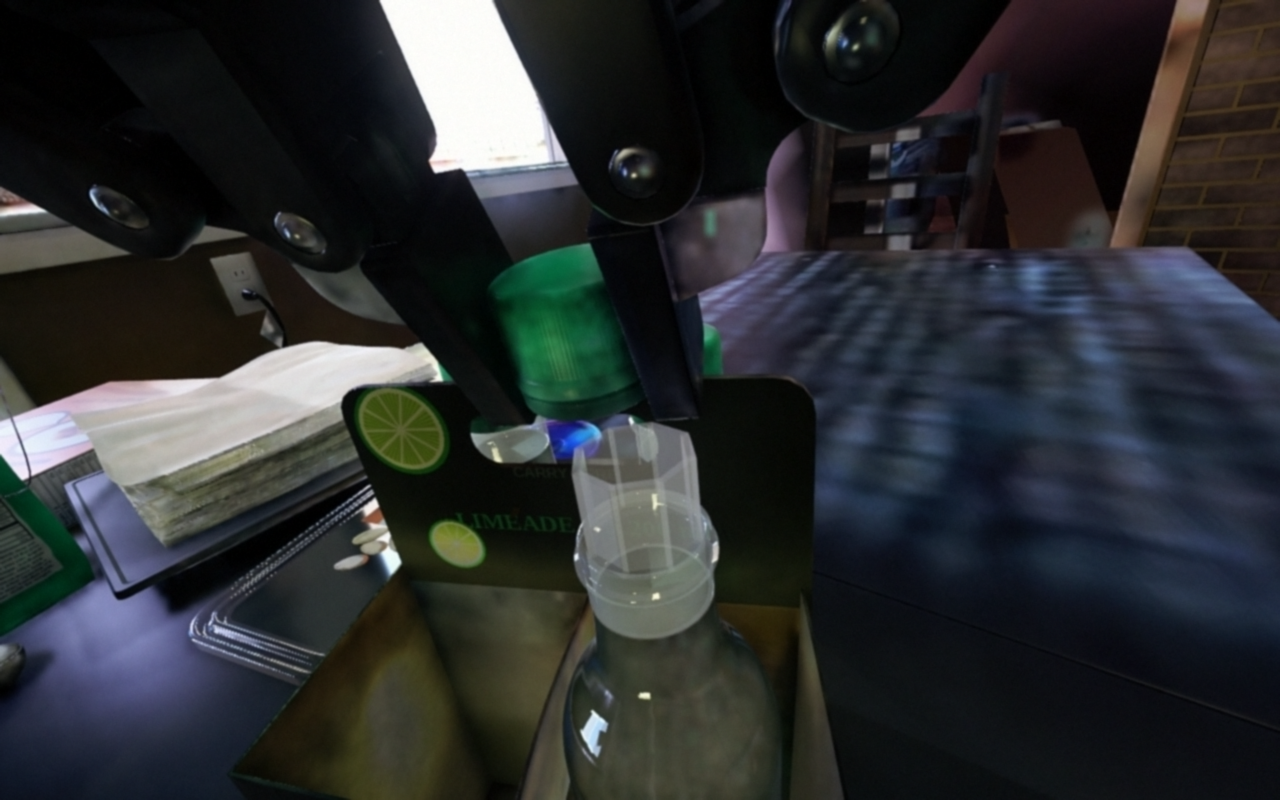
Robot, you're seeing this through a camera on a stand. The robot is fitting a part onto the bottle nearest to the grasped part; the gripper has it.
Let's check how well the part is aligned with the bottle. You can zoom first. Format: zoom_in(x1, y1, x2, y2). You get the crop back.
zoom_in(450, 190, 780, 520)
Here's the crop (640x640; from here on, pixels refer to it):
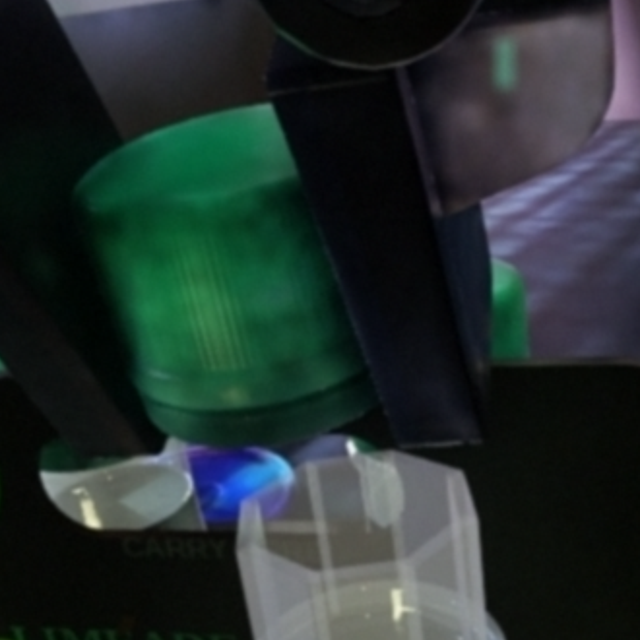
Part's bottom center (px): (280, 367)
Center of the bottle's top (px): (353, 508)
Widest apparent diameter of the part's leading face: 279 px
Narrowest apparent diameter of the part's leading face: 135 px
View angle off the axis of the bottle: 59 deg
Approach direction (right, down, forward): [0.12, 0.90, 0.42]
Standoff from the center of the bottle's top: 9 mm
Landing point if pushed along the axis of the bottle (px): (295, 451)
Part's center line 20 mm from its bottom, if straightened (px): (243, 146)
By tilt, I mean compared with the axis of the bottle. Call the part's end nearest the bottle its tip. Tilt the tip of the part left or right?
Left
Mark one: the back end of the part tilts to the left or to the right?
left
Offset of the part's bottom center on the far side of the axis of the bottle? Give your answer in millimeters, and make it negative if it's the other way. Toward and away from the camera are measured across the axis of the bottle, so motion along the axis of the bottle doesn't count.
12
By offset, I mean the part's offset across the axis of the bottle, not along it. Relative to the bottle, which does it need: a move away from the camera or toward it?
toward
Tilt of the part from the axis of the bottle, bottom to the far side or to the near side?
Far side
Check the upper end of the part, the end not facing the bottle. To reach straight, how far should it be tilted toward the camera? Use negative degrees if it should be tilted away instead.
-7°
